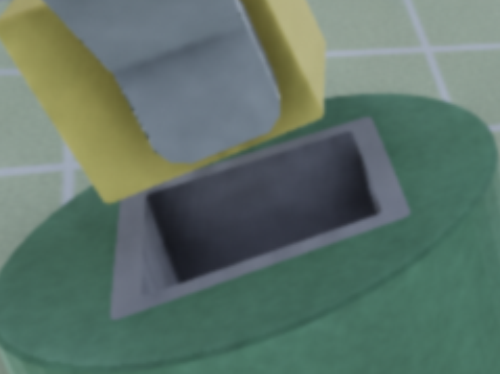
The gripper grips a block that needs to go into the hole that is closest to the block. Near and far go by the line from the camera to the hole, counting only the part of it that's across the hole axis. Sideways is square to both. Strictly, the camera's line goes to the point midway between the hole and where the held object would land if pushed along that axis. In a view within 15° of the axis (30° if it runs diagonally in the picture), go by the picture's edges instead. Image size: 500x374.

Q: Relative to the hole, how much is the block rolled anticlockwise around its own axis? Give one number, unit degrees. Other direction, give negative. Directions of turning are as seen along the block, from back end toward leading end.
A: -7
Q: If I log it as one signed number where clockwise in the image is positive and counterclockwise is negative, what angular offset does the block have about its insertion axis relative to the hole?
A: 7°
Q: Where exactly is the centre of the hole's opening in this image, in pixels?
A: [258, 203]
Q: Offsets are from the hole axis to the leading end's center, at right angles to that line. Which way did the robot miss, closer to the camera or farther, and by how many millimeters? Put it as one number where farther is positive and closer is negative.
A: +9.8 mm
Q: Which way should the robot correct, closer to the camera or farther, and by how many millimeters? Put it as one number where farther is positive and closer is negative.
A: -9.8 mm
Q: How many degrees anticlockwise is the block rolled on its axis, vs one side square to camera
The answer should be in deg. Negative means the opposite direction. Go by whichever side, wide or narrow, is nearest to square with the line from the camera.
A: -15
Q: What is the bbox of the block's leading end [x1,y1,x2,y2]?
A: [104, 42, 327, 208]
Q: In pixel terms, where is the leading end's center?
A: [227, 117]
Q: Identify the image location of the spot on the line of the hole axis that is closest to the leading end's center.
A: [236, 138]
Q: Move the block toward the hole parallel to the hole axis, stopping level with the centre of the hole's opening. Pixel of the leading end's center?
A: [249, 181]
